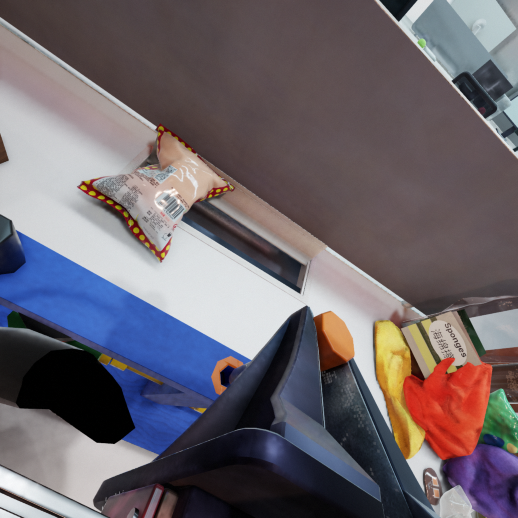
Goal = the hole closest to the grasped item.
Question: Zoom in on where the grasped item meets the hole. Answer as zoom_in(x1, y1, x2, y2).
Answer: zoom_in(180, 350, 280, 450)
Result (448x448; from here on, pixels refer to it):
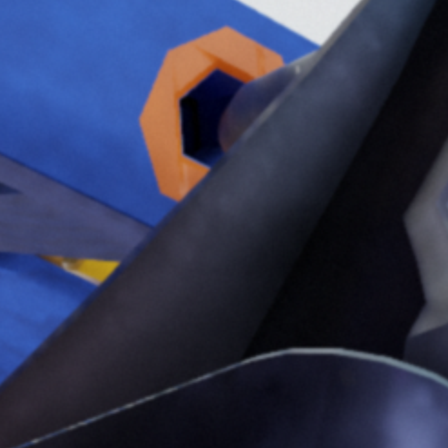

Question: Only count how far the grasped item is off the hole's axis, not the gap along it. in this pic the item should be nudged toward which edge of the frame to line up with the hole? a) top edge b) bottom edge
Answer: a

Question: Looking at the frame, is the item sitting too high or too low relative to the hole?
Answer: Too low
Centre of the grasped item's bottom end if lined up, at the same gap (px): (270, 114)
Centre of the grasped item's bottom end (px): (238, 134)

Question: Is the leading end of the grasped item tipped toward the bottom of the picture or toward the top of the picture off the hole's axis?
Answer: Down

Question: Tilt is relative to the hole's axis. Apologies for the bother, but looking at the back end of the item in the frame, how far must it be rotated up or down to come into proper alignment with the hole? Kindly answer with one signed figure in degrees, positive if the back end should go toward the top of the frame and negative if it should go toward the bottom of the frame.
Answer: -10°
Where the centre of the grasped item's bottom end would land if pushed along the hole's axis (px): (192, 140)
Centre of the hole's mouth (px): (223, 121)

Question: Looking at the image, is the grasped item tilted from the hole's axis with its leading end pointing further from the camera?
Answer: No
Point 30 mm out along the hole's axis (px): (334, 105)

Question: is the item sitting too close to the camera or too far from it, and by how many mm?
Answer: too close to the camera, 4.6 mm

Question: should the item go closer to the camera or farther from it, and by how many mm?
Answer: farther from the camera, 4.6 mm
